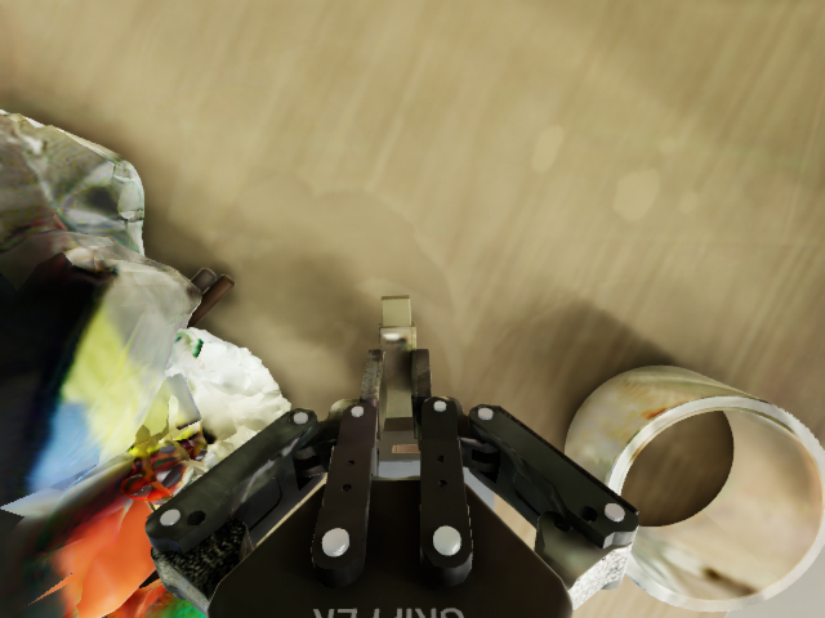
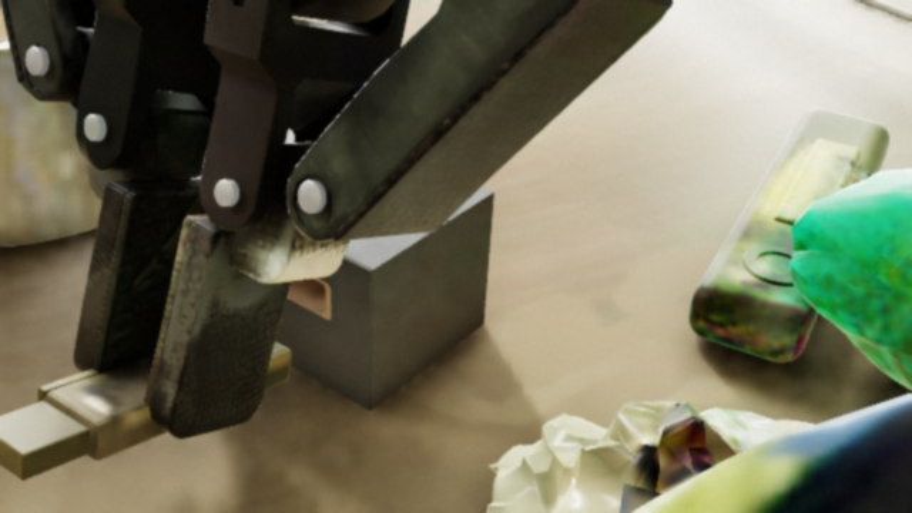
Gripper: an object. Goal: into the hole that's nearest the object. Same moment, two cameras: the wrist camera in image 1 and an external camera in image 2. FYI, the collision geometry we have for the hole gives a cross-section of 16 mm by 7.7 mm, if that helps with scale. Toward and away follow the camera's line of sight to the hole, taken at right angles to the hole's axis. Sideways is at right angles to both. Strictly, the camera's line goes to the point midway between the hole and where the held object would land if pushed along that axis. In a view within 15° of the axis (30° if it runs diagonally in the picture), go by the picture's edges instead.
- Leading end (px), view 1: [401, 414]
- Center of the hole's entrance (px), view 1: [413, 448]
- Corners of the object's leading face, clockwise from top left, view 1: [384, 410], [417, 409], [418, 417], [384, 419]
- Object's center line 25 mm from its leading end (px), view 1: [398, 364]
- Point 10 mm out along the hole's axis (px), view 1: [412, 426]
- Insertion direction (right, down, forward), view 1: [0.04, 0.99, 0.11]
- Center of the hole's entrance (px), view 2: [295, 284]
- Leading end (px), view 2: [263, 349]
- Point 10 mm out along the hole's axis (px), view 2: [259, 307]
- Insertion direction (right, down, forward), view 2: [0.60, -0.41, 0.68]
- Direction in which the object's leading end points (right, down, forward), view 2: [0.58, -0.21, 0.79]
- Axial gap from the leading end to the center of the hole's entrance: 14 mm
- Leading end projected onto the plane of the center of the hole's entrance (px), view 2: [314, 316]
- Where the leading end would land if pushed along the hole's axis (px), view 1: [402, 444]
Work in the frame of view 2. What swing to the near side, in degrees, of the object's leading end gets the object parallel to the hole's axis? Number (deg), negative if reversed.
9
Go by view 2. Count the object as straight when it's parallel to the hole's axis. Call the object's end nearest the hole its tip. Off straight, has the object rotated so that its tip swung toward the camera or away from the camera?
Away from the camera
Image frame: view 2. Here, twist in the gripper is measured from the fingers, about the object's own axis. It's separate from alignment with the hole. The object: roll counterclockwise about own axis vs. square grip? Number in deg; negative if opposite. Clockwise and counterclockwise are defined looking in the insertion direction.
3
